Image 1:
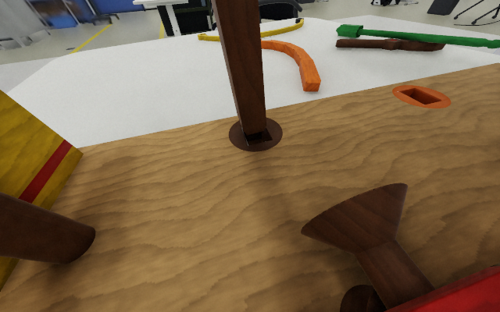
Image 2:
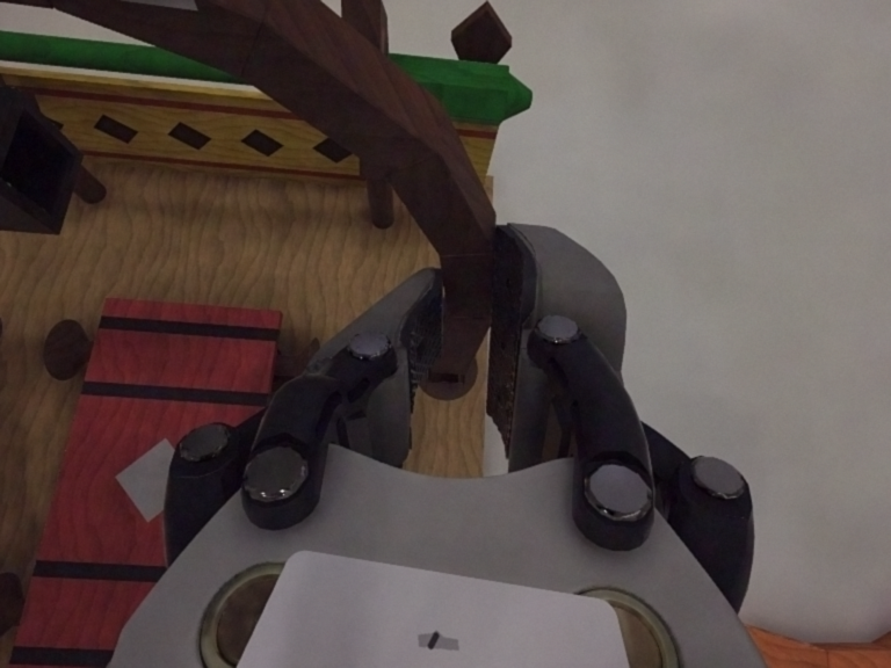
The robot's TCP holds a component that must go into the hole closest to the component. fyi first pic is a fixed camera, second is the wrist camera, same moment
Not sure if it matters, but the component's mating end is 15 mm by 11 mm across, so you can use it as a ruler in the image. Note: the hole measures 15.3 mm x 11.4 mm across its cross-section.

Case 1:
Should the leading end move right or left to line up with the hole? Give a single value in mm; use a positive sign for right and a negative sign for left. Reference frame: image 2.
-1
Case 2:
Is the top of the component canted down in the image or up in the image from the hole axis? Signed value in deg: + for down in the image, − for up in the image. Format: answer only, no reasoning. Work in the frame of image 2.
-4
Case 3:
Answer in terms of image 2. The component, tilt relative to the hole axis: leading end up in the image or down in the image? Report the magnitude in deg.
down, 4°
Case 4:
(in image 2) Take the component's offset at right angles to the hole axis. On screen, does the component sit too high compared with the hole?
Yes
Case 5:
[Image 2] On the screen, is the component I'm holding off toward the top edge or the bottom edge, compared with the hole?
top
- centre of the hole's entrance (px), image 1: (255, 132)
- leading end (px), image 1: (252, 125)
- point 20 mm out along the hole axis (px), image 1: (253, 95)
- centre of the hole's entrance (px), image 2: (445, 368)
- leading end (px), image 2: (448, 363)
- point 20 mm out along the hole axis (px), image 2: (449, 358)
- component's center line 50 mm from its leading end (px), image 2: (463, 320)
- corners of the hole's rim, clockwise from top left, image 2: (428, 353), (464, 356), (463, 383), (426, 380)
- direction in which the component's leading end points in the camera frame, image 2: [-0.10, 0.35, 0.93]
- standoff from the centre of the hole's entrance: 4 mm
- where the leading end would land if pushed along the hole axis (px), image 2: (447, 365)
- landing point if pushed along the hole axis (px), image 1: (252, 131)
